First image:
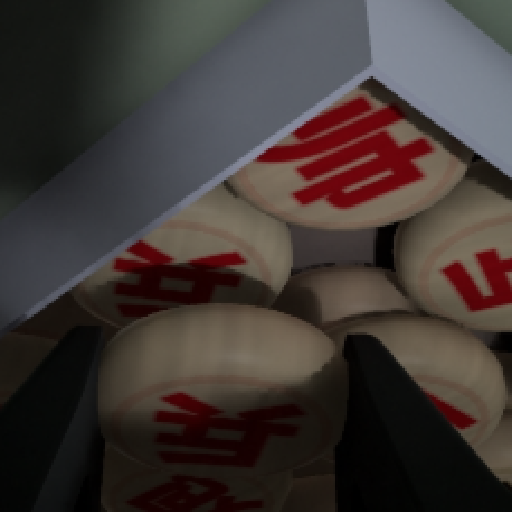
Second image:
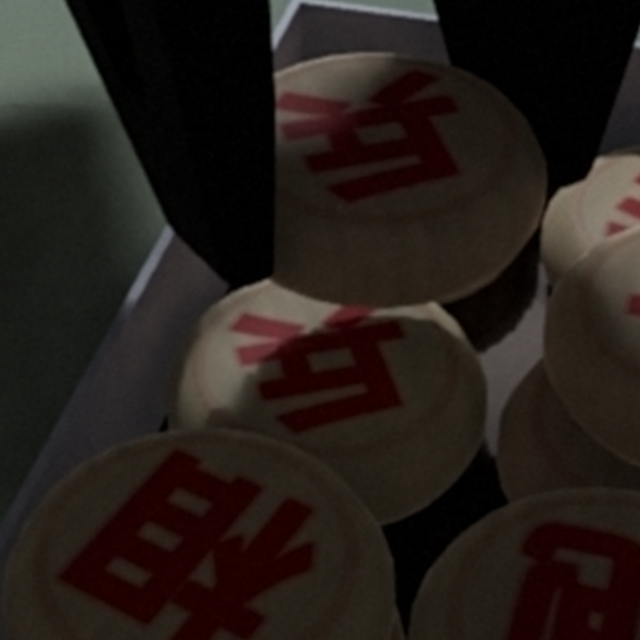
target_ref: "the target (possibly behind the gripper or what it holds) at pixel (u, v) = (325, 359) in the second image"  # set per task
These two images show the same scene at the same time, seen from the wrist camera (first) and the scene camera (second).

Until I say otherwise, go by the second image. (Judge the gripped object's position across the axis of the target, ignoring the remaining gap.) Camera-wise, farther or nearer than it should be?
Farther
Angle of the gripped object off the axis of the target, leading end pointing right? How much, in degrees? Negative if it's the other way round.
0
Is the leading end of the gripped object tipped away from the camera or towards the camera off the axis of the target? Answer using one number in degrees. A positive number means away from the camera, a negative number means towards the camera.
1
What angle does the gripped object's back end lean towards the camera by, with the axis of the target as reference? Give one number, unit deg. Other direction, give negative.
1
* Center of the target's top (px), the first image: (172, 283)
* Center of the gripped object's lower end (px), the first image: (222, 361)
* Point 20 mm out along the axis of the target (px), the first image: (165, 447)
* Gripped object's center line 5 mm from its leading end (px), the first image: (221, 405)
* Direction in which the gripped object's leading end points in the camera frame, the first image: [0.02, -0.78, 0.63]
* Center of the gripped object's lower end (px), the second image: (373, 213)
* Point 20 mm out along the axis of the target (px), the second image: (323, 164)
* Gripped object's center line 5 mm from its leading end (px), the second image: (374, 164)
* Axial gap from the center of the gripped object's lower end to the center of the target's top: 11 mm
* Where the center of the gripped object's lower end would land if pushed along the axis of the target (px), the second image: (372, 321)
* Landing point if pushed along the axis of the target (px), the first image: (223, 271)
